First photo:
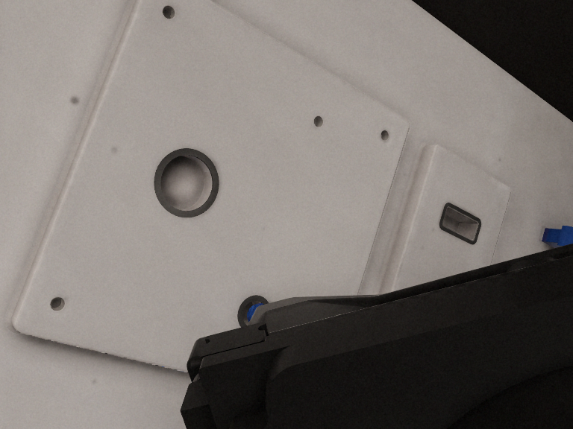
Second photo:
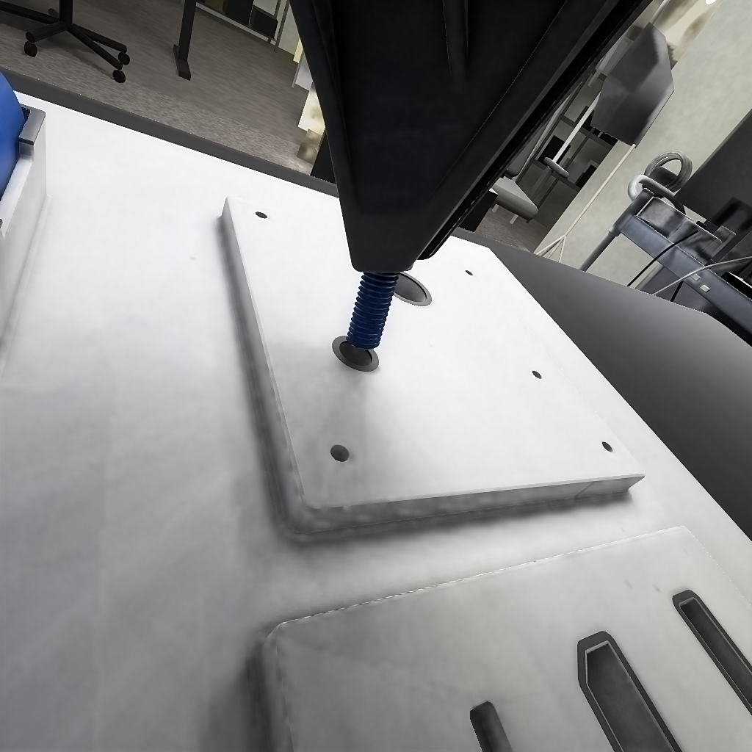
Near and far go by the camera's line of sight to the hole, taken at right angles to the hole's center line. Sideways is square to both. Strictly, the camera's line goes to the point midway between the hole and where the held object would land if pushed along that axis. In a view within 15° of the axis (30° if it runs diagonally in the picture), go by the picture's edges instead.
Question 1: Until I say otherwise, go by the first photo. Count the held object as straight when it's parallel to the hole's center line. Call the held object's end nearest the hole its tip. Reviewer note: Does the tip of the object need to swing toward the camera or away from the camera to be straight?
The tip needs to swing 12.9° toward the camera.
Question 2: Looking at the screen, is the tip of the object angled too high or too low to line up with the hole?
Too high
